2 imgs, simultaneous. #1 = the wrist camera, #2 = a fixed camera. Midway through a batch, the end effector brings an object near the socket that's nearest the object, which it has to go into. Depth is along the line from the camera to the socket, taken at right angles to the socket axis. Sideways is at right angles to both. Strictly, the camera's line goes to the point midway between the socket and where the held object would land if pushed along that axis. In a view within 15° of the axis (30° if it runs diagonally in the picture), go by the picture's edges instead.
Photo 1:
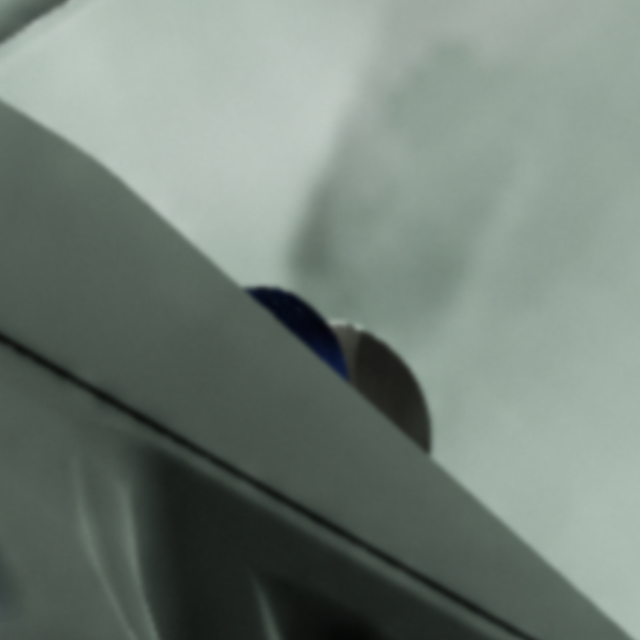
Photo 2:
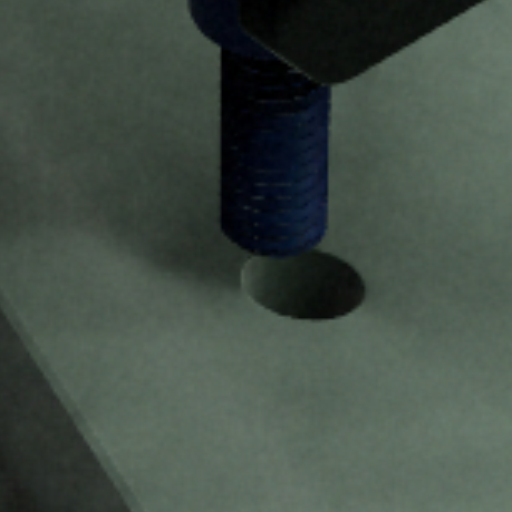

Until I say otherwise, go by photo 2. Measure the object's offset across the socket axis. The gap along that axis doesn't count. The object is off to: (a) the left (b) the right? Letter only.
a
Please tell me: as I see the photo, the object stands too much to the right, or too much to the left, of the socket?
Too much to the left
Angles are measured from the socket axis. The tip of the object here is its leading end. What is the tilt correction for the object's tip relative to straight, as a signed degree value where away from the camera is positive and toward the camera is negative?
-6°
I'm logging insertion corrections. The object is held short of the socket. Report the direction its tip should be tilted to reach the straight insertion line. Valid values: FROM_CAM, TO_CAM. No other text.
TO_CAM
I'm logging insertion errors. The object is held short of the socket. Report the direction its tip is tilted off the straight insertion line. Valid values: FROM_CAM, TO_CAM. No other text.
FROM_CAM
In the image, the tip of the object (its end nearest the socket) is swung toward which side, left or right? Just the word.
right
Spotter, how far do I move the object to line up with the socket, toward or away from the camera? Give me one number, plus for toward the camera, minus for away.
-1 mm
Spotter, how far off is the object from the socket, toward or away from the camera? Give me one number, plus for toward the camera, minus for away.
+1 mm
